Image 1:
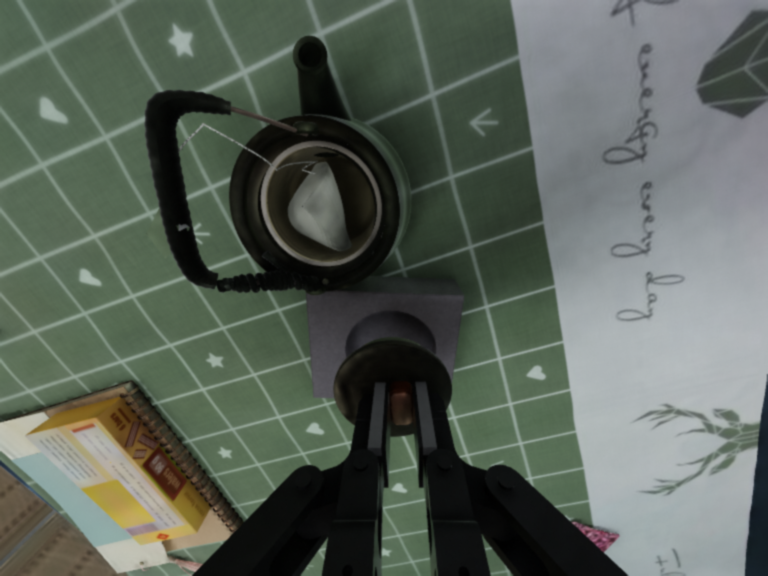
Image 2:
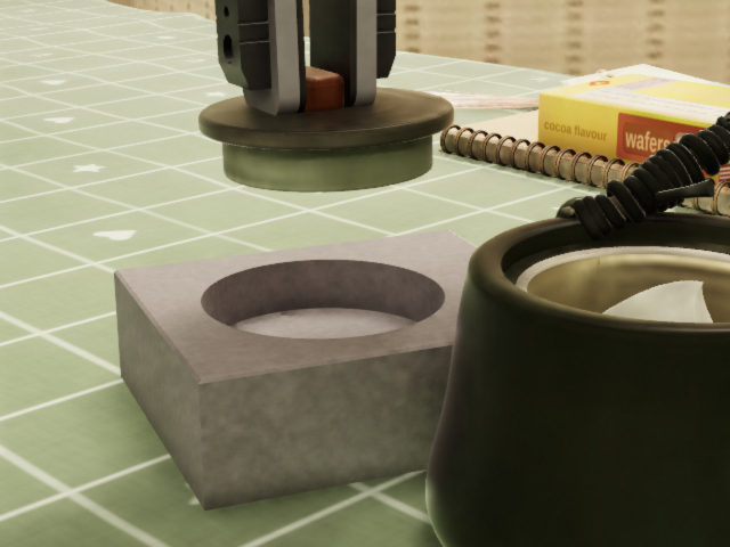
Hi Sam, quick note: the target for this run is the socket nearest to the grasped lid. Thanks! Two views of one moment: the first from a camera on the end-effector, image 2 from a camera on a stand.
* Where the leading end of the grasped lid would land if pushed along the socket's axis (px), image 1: (392, 341)
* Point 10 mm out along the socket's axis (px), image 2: (322, 257)
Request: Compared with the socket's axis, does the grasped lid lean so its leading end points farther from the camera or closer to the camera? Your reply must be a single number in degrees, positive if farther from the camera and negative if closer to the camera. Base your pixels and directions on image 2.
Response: -0.9
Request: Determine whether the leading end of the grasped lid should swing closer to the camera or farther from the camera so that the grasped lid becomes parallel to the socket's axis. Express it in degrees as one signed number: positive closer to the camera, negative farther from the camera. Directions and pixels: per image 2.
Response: -0.9
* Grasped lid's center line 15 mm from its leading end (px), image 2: (326, 104)
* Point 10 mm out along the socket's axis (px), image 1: (390, 360)
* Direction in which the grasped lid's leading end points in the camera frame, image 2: [0.03, 0.96, 0.29]
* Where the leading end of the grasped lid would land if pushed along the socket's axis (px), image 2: (330, 305)
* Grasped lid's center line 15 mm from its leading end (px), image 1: (392, 395)
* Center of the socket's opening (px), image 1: (390, 351)
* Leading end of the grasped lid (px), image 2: (328, 167)
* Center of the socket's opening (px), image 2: (323, 295)
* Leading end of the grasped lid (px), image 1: (392, 375)
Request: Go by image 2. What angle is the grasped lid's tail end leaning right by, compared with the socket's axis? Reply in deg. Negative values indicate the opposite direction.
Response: -1.2
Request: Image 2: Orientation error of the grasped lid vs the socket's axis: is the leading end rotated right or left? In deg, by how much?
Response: 1.2° right
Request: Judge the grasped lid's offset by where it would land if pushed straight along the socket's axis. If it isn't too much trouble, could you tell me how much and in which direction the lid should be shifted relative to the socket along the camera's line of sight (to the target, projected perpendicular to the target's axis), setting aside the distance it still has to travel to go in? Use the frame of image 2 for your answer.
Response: 7.7 mm away from the camera
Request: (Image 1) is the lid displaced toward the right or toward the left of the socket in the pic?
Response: toward the right
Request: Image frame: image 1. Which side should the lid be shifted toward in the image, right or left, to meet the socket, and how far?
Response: Left, 1.1 mm
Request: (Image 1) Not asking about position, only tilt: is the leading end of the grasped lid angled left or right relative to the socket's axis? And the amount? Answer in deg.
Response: 0.7° left
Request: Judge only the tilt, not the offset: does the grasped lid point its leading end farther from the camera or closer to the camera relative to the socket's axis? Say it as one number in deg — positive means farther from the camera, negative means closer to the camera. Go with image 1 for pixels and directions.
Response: -1.3
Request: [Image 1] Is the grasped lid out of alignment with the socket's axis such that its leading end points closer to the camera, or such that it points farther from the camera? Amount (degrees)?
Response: 1.3° closer
